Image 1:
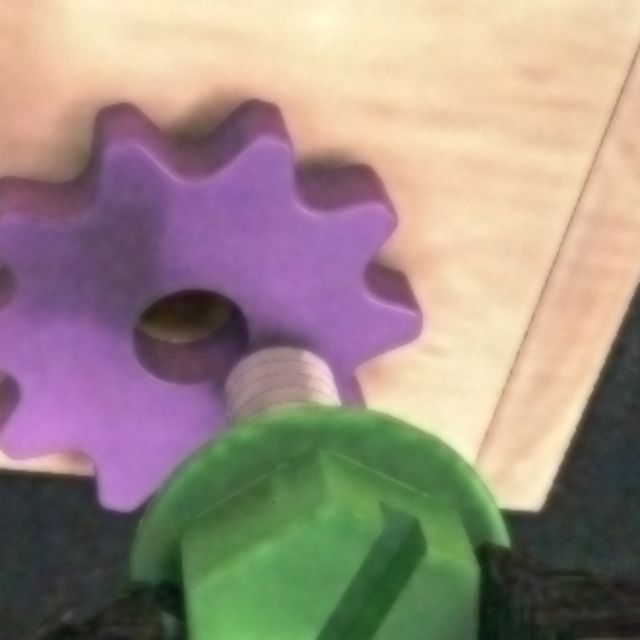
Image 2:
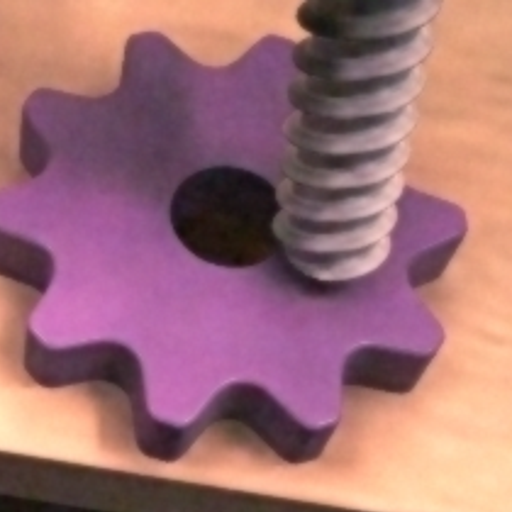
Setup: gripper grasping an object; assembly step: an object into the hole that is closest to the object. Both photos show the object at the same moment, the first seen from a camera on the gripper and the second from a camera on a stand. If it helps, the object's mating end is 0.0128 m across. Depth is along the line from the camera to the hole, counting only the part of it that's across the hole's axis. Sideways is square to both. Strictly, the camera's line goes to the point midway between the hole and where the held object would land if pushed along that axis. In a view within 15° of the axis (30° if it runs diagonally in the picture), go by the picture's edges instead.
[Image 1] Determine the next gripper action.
Swing the object's tail end 16 degrees away from the camera, pivoting on its leading end. Move the object 9.0 mm left and 8.1 mm towards the camera. Then guide it straight in.
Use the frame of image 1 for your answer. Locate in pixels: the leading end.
(284, 386)
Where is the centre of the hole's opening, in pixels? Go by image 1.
(191, 338)
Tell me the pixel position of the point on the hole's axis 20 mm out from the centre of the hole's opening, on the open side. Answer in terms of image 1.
(214, 448)
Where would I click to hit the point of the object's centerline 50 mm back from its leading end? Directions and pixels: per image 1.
(331, 599)
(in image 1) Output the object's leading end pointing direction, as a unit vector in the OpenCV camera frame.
[-0.03, -0.36, 0.93]
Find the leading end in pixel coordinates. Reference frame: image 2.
(336, 248)
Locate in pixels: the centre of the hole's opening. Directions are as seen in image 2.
(229, 215)
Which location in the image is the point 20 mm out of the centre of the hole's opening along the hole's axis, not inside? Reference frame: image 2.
(269, 88)
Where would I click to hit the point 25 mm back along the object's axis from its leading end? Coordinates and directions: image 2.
(372, 35)
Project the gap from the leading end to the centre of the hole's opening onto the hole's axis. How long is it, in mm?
2.4 mm
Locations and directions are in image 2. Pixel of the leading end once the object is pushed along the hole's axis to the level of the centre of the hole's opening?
(330, 260)
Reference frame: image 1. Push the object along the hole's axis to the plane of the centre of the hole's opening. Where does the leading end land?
(281, 374)
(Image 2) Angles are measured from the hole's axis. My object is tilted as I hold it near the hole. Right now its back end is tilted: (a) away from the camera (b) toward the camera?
a
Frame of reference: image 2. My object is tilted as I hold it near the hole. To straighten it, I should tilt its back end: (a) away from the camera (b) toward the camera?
b
